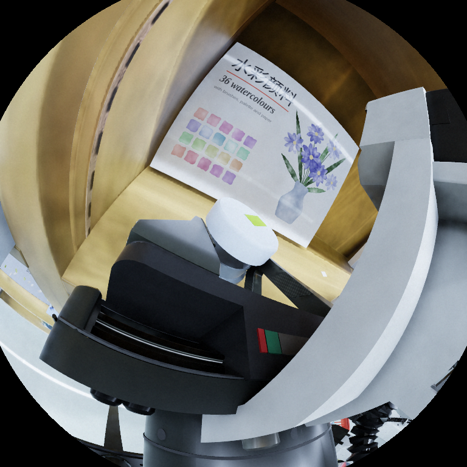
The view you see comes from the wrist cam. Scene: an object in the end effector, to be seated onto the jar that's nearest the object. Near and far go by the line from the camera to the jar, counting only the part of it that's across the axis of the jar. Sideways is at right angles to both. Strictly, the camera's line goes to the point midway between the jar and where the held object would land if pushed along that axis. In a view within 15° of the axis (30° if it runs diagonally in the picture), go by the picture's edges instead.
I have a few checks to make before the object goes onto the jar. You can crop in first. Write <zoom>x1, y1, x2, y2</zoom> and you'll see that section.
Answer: <zoom>160, 170, 280, 290</zoom>
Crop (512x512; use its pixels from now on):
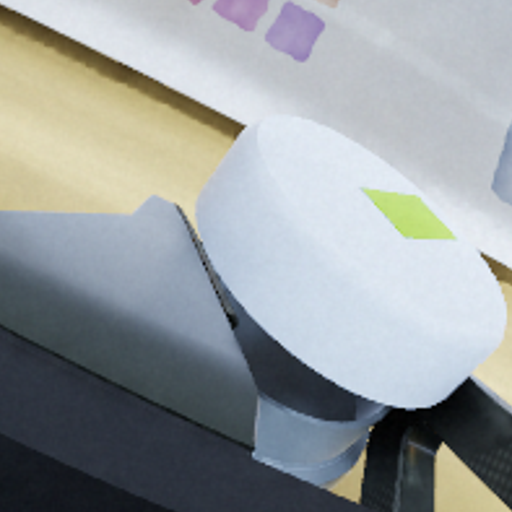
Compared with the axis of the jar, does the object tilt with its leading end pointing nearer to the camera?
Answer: Yes
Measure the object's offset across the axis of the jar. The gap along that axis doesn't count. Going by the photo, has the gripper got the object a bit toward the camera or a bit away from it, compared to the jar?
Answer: A bit toward the camera, 6.2 mm.
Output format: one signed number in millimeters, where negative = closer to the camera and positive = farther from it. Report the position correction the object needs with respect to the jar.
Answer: 6.2
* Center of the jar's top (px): (300, 320)
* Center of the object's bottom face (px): (329, 286)
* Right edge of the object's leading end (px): (448, 389)
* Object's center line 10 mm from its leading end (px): (371, 237)
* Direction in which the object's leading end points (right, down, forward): [-0.58, 0.70, 0.42]
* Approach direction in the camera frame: [-0.55, 0.64, 0.54]
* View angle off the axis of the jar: 54 deg
